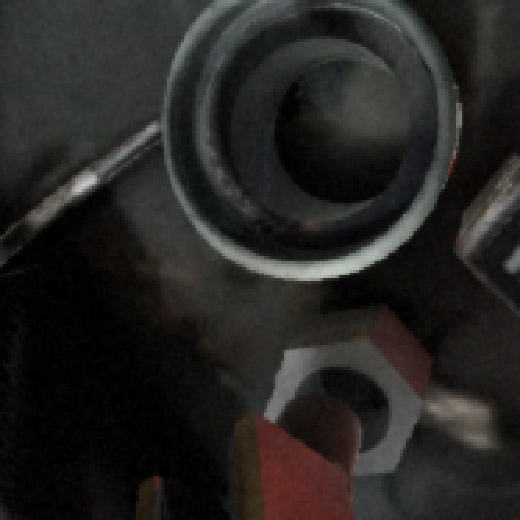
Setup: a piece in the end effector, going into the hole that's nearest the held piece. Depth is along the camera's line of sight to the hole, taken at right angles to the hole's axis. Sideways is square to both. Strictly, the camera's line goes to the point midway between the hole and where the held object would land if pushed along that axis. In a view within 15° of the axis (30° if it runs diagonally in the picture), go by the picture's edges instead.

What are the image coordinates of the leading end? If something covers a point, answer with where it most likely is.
(319, 430)

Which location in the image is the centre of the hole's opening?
(340, 412)

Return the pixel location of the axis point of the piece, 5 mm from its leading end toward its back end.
(315, 441)

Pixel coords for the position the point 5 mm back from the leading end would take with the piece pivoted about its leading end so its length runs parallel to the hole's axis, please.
(314, 440)

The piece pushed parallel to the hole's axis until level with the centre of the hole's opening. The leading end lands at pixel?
(329, 412)

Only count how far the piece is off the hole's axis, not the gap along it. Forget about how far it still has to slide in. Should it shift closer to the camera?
Yes

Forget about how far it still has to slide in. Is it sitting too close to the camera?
No

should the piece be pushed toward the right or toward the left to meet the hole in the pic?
toward the right

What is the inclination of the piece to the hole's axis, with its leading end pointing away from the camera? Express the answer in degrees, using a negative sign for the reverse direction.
-3.8
